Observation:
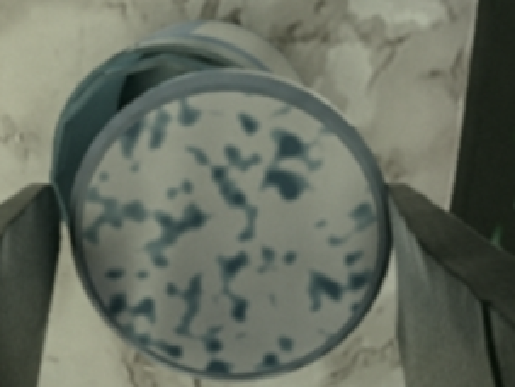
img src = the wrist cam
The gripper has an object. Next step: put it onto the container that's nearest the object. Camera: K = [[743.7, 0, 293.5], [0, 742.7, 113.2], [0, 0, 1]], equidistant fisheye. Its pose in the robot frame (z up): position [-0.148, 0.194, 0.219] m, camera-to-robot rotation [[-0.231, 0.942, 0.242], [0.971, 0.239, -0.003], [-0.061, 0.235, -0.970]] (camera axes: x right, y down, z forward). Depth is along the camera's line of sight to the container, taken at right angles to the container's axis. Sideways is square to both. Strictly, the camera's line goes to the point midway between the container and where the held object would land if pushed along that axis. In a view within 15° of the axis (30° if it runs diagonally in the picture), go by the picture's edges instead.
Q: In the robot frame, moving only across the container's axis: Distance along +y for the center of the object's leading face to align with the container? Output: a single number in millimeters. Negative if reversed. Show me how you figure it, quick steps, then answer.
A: Move right ≈ -16.9 mm, along [0.26, 0.97, 0.00]
Move farther from the camera ≈ 6.1 mm, along [0.97, -0.26, 0.00]
y: -16.9 × 0.97 + 6.1 × -0.26 = -18.0 mm
Answer: -18.0
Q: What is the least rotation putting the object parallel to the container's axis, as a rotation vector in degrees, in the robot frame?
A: [4, 6, 0]
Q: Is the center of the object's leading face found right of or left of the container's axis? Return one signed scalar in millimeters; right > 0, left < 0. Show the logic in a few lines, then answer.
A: Leading end at (231, 224), container at (166, 183)
Gap along the axis ≈ 17.2 mm
Pushed straight on, it lands at (242, 196)
Its miss has a component of 73.3 px right
Scale that way ≈ 4.34 px/mm
Offset = 73.3 / 4.34 = 16.9 mm
Answer: 16.9
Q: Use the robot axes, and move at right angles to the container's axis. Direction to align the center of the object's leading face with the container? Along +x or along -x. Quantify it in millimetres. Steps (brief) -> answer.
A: Move right ≈ -16.9 mm, along [0.26, 0.97, 0.00]
Move farther from the camera ≈ 6.1 mm, along [0.97, -0.26, 0.00]
x: -16.9 × 0.26 + 6.1 × 0.97 = 1.5 mm
Answer: +x, 1.5 mm
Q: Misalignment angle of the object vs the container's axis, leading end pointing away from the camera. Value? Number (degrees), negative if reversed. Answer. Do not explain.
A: 7
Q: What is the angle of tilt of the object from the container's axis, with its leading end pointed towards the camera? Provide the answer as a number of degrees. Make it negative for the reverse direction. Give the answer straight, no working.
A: -7
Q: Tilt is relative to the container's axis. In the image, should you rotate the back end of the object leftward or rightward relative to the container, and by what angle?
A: Leftward, 2°
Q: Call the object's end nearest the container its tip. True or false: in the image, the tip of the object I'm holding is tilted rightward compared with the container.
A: False
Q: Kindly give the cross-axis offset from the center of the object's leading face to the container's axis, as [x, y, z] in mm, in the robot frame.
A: [1.6, -17.9, 0.0]
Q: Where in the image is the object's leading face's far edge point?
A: (165, 347)
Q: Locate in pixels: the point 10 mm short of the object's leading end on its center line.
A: (229, 239)
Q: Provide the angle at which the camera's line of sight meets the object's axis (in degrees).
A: 17°
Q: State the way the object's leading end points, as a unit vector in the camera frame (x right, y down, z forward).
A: [-0.03, -0.14, 0.99]
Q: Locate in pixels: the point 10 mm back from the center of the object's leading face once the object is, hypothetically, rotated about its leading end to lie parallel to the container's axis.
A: (224, 243)
